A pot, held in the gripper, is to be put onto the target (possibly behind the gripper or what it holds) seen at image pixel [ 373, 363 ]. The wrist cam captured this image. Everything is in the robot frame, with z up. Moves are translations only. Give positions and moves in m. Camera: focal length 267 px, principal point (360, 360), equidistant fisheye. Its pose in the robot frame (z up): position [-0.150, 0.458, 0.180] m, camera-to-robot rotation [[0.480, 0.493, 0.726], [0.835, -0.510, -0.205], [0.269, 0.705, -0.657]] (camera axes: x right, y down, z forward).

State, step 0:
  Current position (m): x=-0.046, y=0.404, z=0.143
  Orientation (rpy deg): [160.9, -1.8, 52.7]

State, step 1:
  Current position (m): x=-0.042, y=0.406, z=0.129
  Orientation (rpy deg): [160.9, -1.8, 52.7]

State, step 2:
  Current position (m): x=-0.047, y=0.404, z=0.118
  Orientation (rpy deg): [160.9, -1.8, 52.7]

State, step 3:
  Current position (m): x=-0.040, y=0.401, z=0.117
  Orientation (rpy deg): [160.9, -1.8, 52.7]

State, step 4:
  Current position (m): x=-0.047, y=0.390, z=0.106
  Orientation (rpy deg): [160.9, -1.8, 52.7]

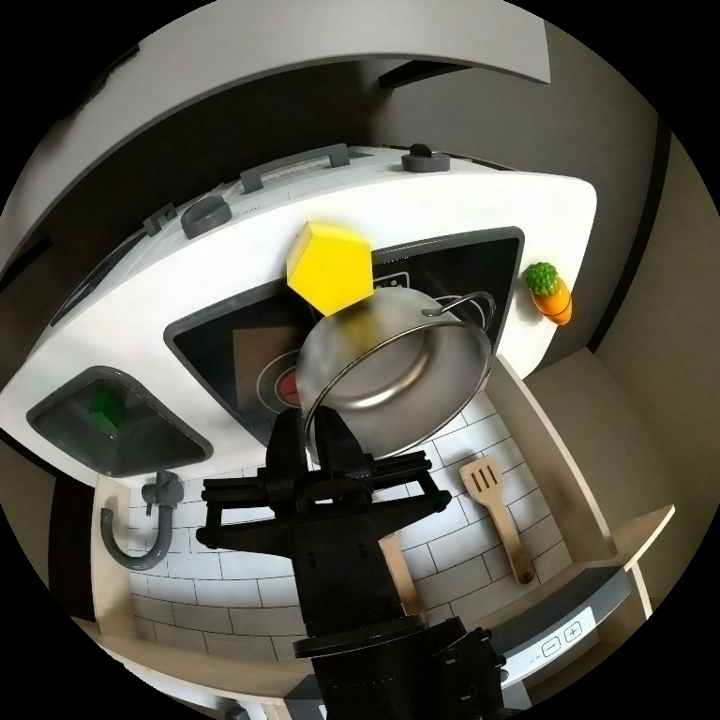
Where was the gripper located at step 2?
x=-0.047, y=0.404, z=0.118
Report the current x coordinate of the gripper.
-0.047 m
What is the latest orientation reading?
[160.9, -1.8, 52.7]
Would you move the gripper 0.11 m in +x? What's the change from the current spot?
x=0.110, y=0.000, z=0.000
